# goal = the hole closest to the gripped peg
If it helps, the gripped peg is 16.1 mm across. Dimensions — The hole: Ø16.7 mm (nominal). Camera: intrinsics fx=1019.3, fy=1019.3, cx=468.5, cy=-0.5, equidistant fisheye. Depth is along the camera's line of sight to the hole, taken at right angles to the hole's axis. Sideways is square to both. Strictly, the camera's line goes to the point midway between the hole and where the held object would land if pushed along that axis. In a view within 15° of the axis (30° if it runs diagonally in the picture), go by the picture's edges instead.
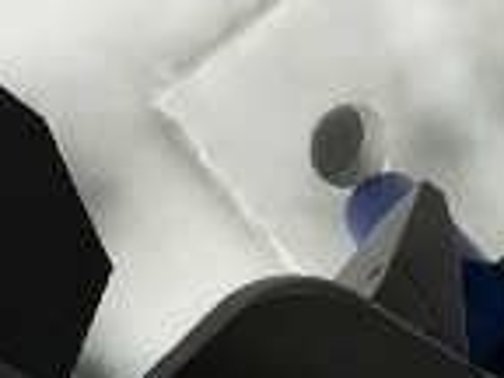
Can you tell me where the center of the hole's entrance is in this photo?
(351, 146)

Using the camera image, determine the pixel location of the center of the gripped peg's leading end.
(387, 213)

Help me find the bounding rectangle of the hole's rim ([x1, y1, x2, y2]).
[311, 104, 389, 187]

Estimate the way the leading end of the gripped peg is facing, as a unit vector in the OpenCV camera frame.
[-0.29, -0.09, 0.95]

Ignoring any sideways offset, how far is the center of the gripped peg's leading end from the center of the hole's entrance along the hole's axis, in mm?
18.3 mm

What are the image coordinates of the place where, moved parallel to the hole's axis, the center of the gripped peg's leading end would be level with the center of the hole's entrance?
(349, 192)

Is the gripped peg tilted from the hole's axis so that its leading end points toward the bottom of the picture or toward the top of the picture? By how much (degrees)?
up, 8°

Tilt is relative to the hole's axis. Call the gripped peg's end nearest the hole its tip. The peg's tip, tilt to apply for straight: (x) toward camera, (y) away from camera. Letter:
x

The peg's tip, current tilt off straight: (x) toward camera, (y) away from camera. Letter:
y
